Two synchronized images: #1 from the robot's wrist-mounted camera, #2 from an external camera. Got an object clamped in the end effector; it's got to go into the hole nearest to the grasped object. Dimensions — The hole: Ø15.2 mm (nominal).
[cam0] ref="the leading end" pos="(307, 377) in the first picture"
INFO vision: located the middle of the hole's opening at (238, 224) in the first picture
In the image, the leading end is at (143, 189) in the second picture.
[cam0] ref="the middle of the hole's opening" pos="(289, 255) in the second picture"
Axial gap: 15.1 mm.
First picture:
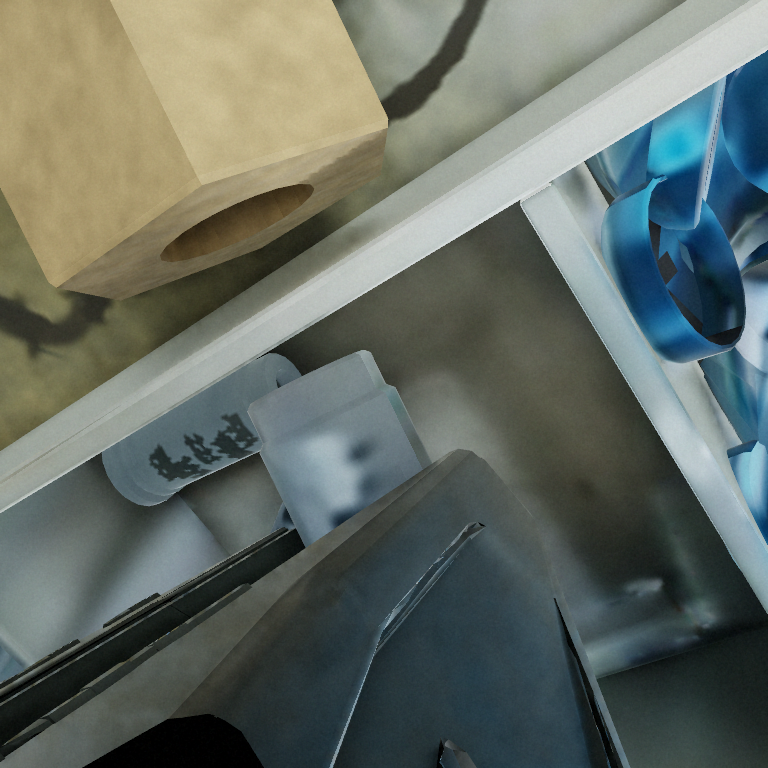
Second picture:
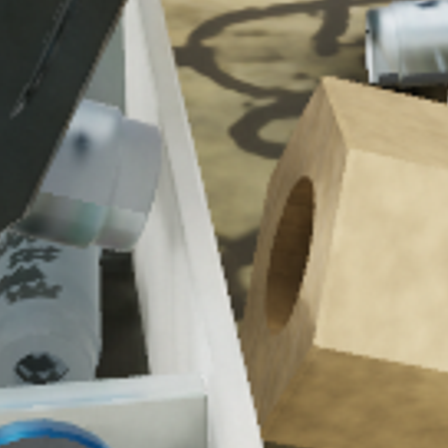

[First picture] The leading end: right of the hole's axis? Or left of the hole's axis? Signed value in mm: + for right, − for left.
-0.5

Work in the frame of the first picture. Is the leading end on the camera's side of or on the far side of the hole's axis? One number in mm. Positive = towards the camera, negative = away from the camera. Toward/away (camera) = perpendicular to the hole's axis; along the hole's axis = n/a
4.9

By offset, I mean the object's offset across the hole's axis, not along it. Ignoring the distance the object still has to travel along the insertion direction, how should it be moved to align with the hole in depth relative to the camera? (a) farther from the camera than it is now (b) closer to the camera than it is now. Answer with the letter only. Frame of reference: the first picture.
a

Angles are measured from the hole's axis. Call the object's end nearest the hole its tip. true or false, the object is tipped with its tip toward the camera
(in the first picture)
false

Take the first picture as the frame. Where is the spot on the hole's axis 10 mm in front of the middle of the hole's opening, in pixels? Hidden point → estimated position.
(287, 324)

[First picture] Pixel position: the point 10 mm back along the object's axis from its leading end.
(358, 483)

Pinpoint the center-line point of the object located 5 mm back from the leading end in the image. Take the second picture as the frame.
(88, 175)

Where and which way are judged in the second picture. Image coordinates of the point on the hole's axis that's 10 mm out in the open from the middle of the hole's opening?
(184, 233)

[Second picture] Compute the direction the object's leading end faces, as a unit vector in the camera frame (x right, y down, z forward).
[0.91, 0.23, 0.35]

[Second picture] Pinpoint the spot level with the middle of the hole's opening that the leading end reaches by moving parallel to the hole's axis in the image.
(305, 224)

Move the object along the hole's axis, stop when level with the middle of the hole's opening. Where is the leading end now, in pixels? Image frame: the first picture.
(227, 216)
